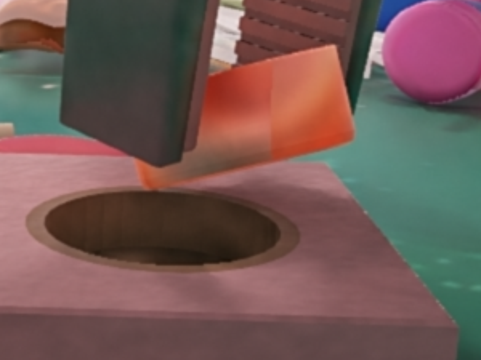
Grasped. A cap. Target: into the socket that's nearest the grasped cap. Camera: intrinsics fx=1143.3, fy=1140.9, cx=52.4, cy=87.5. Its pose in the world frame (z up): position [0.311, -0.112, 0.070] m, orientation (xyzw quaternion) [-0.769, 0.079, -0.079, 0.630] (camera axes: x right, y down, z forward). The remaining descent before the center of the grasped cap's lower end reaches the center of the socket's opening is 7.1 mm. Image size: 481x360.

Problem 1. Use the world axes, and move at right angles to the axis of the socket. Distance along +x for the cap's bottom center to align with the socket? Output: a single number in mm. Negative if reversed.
-14.4
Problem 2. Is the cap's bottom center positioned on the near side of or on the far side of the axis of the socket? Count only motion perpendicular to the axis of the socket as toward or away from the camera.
Far side
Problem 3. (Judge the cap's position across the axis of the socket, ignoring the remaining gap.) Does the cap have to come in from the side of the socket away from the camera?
Yes
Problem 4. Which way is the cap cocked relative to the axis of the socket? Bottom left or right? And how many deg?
Right, 17°
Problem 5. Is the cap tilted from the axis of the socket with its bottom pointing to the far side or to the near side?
Near side
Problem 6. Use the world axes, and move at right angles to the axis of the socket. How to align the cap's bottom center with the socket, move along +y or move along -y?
-y
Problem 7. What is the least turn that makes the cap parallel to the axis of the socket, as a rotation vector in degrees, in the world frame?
[19, 11, 0]
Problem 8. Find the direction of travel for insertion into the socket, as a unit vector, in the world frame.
[0.00, 0.00, -1.00]
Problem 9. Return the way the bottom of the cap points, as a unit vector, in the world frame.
[0.18, -0.33, -0.93]
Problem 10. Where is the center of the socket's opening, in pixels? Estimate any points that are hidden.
(160, 224)
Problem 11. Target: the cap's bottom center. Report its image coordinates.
(248, 167)
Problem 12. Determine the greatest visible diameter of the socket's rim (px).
237 px
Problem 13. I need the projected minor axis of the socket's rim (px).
73 px
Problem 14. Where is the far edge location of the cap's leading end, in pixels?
(252, 164)
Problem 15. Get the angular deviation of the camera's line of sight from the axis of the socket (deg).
72°
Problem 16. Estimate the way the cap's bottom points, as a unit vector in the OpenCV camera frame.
[0.23, 0.97, -0.09]
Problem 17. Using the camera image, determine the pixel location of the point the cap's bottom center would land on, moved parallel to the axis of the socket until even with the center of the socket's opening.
(245, 213)
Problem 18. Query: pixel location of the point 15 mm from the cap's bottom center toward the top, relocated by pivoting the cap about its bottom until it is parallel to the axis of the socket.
(254, 67)
